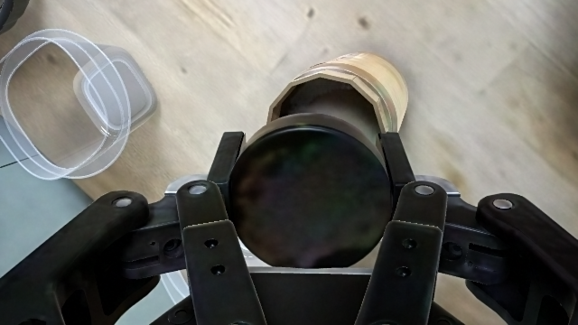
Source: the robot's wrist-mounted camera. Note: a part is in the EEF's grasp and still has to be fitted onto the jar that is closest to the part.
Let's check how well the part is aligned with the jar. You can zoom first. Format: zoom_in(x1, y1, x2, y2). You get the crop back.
zoom_in(170, 0, 490, 320)
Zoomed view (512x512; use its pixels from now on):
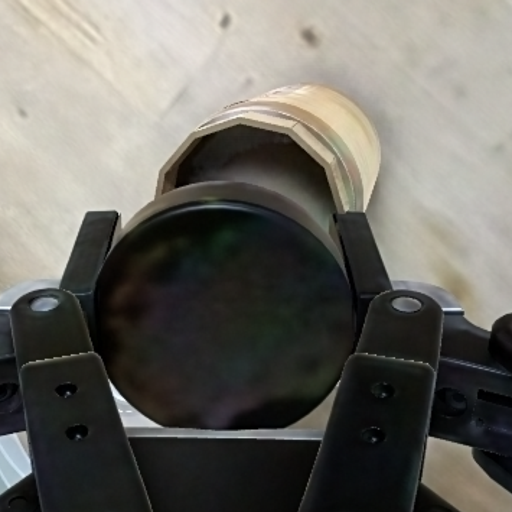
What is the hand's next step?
Swing the part's tail end 11° to the left and 6° toward the top of the picture, pivoting on its leading end. Shift the part 11.8 mm toward the top of the picture. Then slide it straight on.
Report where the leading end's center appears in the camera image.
(224, 297)
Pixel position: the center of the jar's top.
(246, 215)
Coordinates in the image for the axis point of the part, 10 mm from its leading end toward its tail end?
(222, 319)
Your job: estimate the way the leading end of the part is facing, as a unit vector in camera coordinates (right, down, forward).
[0.07, -0.38, 0.92]
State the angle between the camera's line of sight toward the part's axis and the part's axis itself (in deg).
25
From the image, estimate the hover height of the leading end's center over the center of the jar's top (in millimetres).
20.5
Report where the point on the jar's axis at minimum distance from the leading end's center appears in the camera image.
(226, 238)
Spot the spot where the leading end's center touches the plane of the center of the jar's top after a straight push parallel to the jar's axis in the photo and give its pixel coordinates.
(244, 268)
